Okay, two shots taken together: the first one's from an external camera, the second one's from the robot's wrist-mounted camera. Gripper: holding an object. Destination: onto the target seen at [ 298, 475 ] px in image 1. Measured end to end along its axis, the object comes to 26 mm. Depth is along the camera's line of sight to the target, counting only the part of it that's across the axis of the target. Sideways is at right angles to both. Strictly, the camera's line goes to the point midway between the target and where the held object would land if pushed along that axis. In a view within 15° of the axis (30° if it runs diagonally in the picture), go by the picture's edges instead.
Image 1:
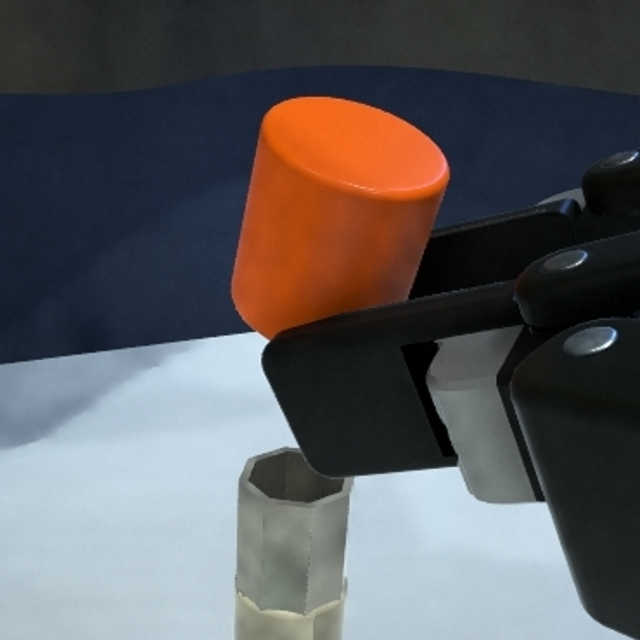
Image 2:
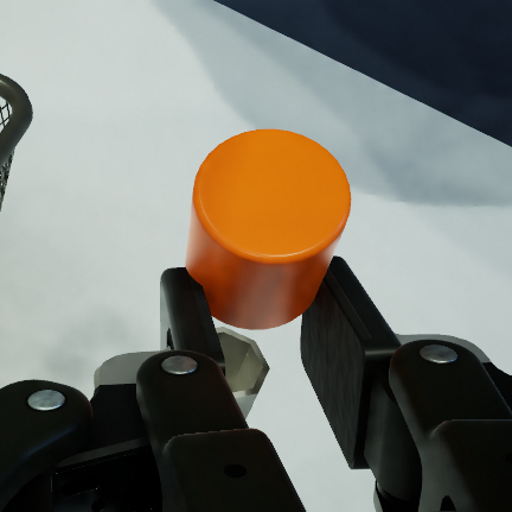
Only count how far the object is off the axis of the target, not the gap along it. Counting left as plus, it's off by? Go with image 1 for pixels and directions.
-1 mm

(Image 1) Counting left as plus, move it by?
1 mm

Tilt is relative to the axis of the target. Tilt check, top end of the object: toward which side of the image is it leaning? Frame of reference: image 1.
Right

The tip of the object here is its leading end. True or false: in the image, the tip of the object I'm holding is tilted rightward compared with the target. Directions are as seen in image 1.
False

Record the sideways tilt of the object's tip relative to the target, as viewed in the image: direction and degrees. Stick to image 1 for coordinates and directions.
Left, 9.6°

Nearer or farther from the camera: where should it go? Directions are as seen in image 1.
farther

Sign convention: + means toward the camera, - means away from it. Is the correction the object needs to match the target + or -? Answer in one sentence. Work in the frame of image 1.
The correction is -.

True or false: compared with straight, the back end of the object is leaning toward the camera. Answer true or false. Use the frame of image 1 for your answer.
true
